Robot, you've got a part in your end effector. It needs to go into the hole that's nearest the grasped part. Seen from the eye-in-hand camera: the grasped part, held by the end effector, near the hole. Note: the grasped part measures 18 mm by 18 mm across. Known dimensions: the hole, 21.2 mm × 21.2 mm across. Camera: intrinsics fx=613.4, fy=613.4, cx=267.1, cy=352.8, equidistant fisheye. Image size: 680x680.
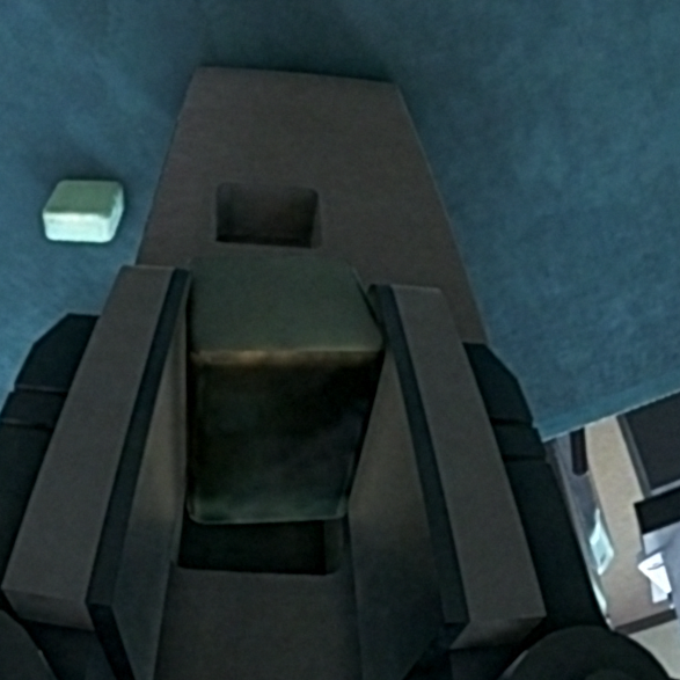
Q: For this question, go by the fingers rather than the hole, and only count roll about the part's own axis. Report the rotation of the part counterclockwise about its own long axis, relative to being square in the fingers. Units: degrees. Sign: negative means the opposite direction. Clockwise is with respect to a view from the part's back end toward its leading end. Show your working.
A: Across its leading end, its midline runs from (185, 465) to (336, 461)
Square in the fingers, that would run from (185, 458) to (338, 468)
So it's rolled about 8° counterclockwise
Answer: 8

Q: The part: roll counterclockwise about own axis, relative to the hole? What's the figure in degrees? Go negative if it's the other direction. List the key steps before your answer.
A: Across its leading end, its midline runs from (185, 465) to (336, 461)
Matched to the hole, that would run from (185, 459) to (338, 468)
So it's rolled about 7° counterclockwise
Answer: 7

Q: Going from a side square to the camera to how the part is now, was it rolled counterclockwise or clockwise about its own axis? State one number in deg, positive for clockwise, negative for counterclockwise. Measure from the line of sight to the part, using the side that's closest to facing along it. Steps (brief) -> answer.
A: Across its leading end, its midline runs from (185, 465) to (336, 461)
Square to the camera, that would run from (186, 455) to (338, 472)
So it's rolled about 11° counterclockwise
Answer: -11

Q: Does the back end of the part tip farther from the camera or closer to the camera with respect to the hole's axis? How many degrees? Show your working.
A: If it were straight, the part would be seen about 32° from end-on
It's seen about 43° from end-on
Its back end leans 43 - 32 = 11° farther from the camera, so its leading end points closer to the camera
Answer: 11 deg farther

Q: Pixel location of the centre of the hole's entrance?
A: (258, 496)

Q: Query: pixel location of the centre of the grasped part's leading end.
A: (262, 464)

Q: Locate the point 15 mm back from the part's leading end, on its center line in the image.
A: (273, 363)

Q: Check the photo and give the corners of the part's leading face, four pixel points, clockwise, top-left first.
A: (184, 413), (323, 411), (352, 520), (187, 527)

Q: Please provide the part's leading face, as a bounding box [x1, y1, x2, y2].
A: [184, 411, 352, 527]

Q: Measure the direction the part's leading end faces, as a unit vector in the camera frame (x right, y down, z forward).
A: [-0.08, 0.80, 0.59]

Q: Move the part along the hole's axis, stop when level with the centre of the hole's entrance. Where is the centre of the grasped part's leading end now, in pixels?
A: (258, 495)
